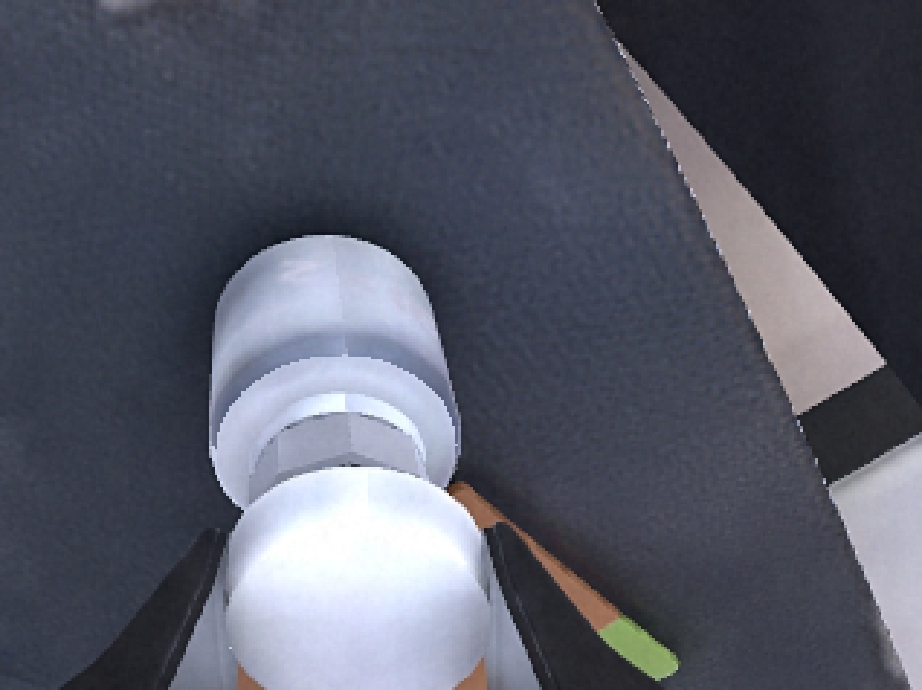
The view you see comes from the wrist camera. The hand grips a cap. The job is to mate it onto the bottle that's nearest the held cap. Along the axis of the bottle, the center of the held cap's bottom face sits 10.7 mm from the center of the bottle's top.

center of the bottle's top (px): (343, 525)
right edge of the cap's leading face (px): (485, 550)
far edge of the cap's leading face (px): (364, 644)
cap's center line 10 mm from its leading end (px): (357, 626)
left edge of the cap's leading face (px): (228, 563)
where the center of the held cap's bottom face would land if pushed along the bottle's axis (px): (349, 491)

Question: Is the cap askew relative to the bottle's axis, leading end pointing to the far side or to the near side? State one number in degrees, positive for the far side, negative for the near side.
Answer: 2

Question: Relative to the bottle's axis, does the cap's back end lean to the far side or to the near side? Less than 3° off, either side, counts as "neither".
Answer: neither

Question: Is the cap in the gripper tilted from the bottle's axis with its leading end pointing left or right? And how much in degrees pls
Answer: 3° right

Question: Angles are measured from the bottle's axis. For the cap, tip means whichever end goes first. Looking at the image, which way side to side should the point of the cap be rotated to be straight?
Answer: Left

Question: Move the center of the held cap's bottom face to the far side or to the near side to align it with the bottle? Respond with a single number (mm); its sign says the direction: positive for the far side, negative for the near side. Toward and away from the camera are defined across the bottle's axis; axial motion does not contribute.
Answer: 5.1

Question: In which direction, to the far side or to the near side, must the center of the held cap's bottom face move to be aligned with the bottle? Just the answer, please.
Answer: far side
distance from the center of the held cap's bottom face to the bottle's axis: 5.2 mm
